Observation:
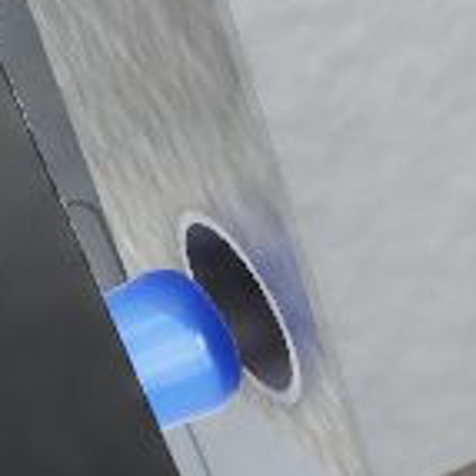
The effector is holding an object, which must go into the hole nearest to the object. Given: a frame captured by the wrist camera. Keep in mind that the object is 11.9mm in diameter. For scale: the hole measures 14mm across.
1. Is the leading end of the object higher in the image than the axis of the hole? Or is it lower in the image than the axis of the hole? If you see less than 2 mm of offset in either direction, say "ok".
ok
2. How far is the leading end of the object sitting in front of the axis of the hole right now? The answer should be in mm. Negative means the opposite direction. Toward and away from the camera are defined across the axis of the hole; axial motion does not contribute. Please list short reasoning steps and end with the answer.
Leading end at x=210, y=327, hole at x=236, y=307
Gap along the axis ≈ 1.5 mm
Pushed straight in, it lands at x=228, y=318
Its miss has a component of 12.7 px away from the viewer
Scale that way ≈ 4.03 px/mm
Offset = 12.7 / 4.03 = 3.2 mm
=> -3.2
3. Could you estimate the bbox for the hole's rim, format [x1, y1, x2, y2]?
[185, 223, 292, 392]
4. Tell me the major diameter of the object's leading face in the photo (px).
149 px
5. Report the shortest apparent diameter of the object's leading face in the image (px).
40 px
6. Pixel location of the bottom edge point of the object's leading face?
x=245, y=393
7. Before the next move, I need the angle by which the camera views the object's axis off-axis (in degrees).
75°
